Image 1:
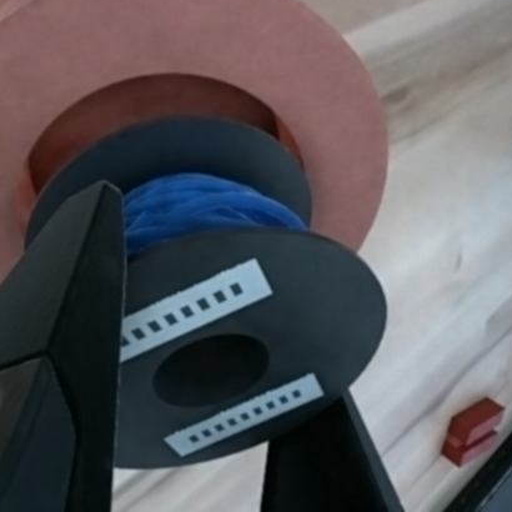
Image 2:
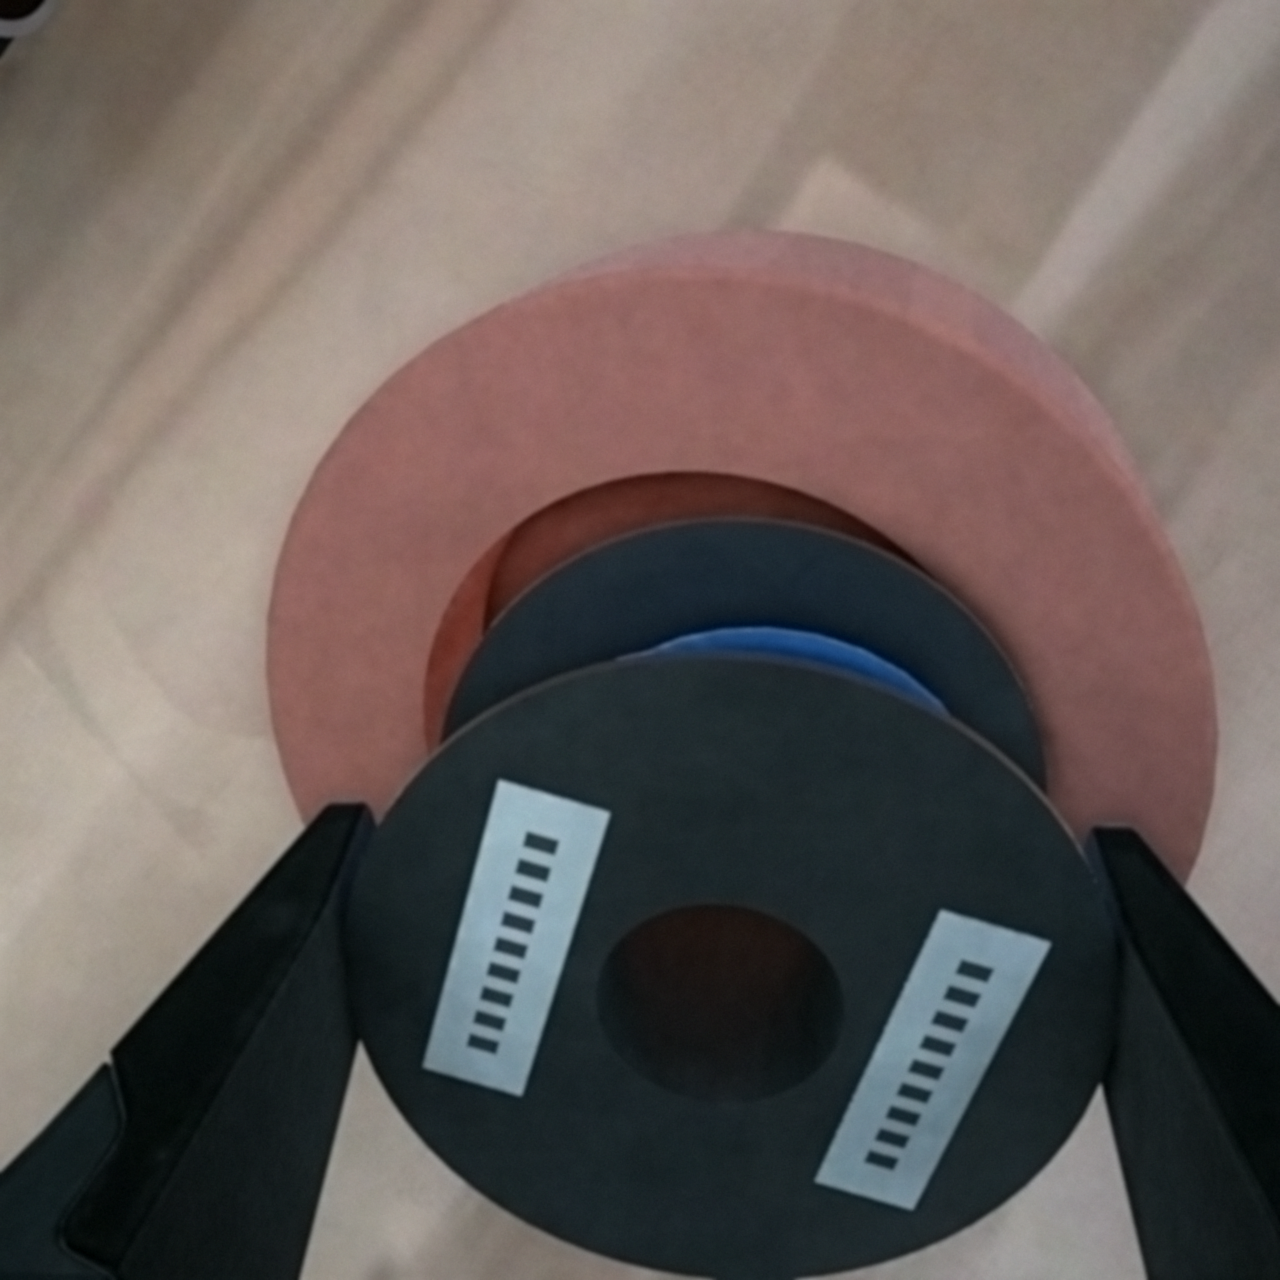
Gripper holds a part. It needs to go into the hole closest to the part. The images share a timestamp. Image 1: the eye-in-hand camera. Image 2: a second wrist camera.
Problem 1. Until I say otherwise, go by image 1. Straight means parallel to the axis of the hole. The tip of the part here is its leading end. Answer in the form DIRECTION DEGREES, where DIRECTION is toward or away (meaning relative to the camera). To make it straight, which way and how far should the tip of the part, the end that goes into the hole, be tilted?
away 6.0

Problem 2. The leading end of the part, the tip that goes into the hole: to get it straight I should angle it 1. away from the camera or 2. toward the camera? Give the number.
1

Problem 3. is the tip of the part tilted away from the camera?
no

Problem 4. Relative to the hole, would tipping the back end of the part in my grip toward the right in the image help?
No

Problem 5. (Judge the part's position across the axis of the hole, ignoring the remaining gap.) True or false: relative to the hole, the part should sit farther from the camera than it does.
False
